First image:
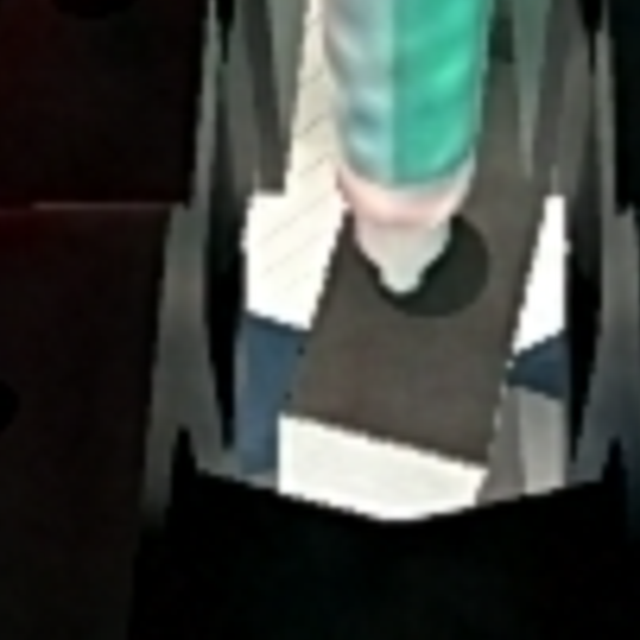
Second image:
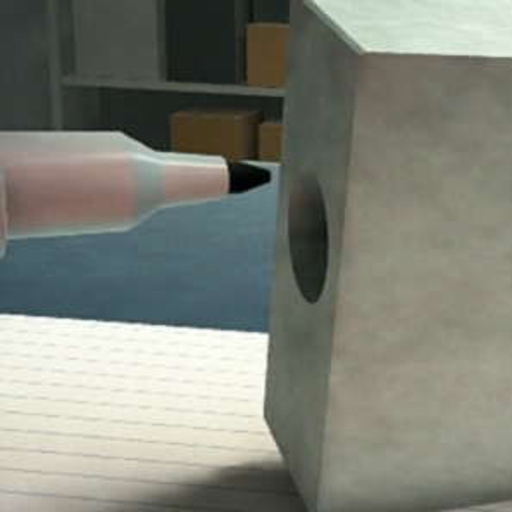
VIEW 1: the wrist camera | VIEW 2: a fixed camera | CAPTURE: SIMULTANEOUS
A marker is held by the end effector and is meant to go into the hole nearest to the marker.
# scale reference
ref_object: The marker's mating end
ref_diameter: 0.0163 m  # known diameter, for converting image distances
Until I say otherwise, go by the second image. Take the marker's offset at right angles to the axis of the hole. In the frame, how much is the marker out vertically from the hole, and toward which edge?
7.7 mm, toward the top edge
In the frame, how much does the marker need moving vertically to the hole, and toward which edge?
7.7 mm, toward the bottom edge
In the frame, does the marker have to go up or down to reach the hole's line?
It has to go down in the frame.
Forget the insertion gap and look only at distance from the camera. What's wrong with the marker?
Too close to the camera.
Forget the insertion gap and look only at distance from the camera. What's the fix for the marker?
Move it away from the camera.
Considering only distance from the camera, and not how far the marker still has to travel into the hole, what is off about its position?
It is too close to the camera
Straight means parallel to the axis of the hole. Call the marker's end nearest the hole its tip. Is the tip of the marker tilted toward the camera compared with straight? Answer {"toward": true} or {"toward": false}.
{"toward": false}
